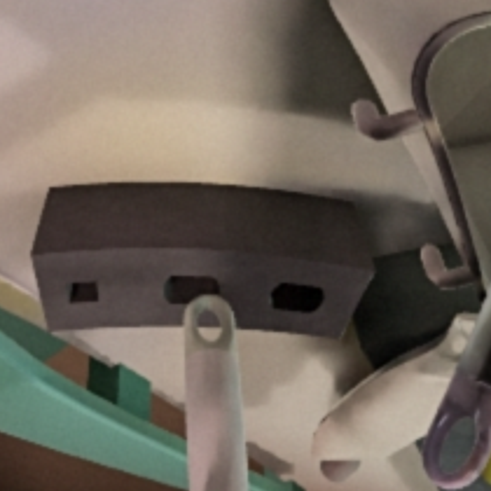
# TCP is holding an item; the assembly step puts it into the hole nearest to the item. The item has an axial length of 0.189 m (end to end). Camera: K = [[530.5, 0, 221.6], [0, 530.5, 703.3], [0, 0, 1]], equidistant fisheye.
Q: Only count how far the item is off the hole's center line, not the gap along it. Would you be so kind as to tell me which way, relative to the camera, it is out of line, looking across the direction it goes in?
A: Toward the camera

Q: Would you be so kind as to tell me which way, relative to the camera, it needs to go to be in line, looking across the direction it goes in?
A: Away from the camera

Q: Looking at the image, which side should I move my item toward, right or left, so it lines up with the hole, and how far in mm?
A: Left, 5 mm

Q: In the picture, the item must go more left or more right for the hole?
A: More left
